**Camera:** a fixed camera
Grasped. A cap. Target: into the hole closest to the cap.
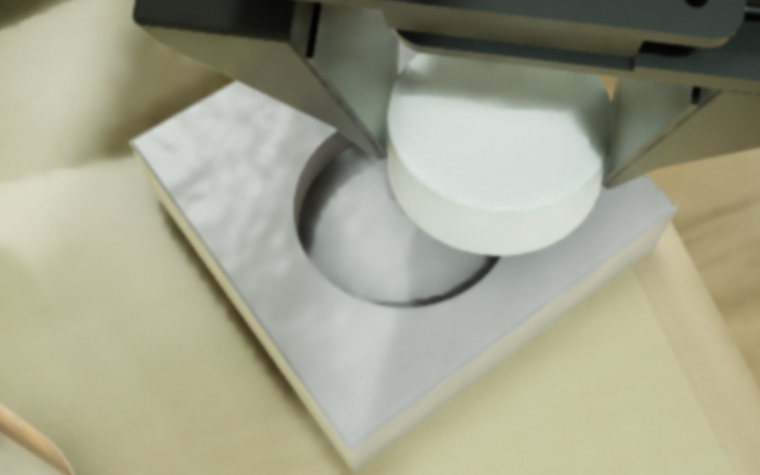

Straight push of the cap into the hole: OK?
No. Tilt the cap's top 5 degrees toward the camera, pivoting on its leading end. Move the cap 18.0 mm left and 7.5 mm toward the camera. Then slide it straight in.
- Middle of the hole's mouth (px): (404, 204)
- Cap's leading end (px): (494, 162)
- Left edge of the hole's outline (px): (294, 193)
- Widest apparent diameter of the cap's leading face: 214 px
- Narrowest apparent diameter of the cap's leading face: 175 px
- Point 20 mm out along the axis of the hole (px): (404, 156)
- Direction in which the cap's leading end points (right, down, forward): [-0.01, 0.54, 0.84]
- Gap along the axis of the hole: 8.3 mm
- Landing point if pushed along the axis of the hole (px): (491, 181)
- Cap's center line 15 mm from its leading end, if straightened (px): (501, 123)
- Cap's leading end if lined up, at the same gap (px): (404, 185)
